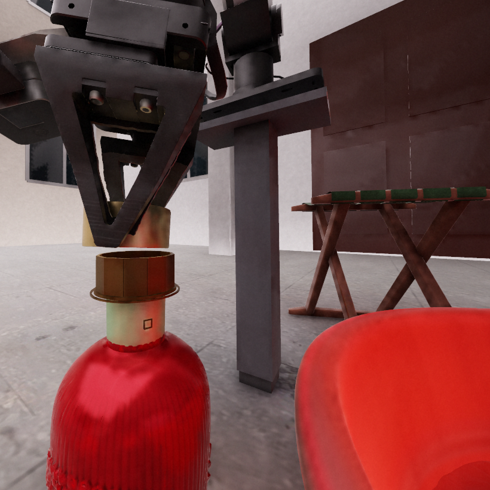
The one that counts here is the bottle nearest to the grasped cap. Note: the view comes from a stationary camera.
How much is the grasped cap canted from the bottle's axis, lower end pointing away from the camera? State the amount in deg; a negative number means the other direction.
-4
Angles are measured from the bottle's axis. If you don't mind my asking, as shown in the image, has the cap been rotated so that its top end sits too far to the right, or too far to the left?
Its top end sits 3° too far to the right.
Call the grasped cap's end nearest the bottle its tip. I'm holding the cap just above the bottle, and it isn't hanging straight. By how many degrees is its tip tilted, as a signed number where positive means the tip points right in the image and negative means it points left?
-3°
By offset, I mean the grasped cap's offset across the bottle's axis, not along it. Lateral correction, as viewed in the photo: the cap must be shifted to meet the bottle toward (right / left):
Right
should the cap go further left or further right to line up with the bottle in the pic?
further right
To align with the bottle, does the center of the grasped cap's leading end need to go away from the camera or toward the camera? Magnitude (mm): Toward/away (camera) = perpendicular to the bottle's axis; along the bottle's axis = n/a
Can't tell exactly from this view: somewhere between 24.0 mm toward and 1.0 mm toward. I'd look again from closer, or from another side.
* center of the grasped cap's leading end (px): (127, 247)
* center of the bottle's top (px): (136, 253)
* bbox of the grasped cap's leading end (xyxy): [82, 246, 168, 248]
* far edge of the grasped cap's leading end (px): (127, 247)
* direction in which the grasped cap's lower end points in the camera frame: [-0.02, 0.99, -0.10]
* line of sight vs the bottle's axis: 84 deg
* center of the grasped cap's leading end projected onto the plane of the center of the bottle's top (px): (127, 253)
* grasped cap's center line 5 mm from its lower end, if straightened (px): (127, 238)
